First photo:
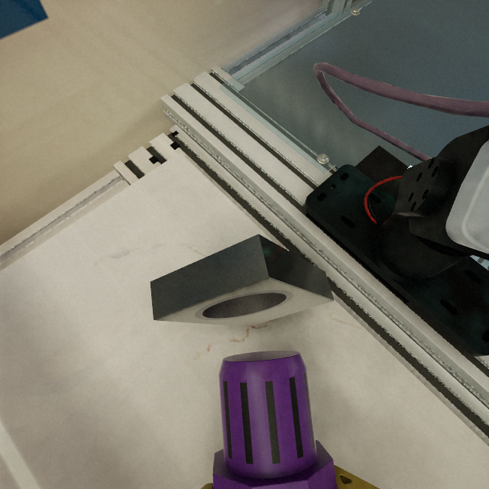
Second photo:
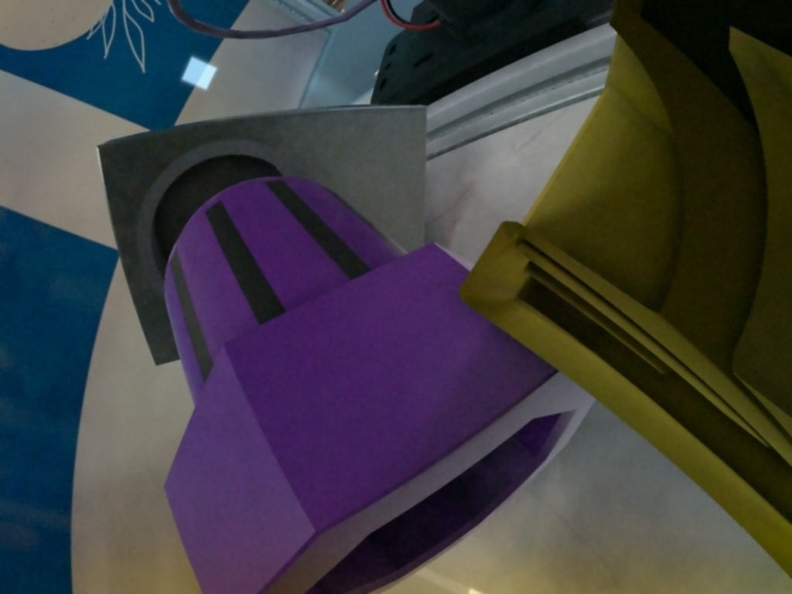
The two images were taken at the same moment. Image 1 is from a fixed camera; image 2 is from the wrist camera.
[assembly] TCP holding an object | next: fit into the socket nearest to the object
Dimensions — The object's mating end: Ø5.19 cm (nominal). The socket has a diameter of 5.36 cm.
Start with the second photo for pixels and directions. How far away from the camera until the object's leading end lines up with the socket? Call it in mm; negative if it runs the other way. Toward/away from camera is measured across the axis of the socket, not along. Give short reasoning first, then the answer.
The second photo: leading end at [260, 262], socket at [232, 237]
The first photo: leading end at [261, 355], socket at [244, 306]
Let g be the gap along the axis, d the offset away from the second photo's camera, and s the offset to the right in the second photo
s ≈ 4.4 mm
In the second photo it looks 8.8 mm out along the axis: 0.33 g + 0.94 d - 0.05 s = 8.8
In the first photo it looks 30.2 mm out along the axis: 0.98 g + 0.15 d + 0.15 s = 30.2
Solving: g = 30.3 mm, d = -1.0 mm
So: +1.0

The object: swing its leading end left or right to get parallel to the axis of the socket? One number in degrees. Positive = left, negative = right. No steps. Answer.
-3

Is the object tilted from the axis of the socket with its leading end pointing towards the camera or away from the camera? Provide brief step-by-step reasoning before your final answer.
If it were straight, the object would be seen about 24° from end-on
It's seen about 36° from end-on
Its rear end leans 36 - 24 = 12° away from the camera, so its leading end points towards the camera
So: Towards

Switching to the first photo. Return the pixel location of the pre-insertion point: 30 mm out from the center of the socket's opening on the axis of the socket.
[254, 355]

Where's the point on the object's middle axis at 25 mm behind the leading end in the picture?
[265, 400]

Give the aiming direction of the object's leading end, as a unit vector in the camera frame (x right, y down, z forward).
[-0.09, -0.97, 0.22]

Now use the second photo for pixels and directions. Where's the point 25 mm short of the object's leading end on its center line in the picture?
[297, 321]

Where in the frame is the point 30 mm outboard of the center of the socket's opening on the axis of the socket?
[246, 272]

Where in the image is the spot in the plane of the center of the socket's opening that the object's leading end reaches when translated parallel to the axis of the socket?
[243, 229]

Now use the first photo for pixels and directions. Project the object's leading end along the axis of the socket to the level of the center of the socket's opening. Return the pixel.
[250, 306]
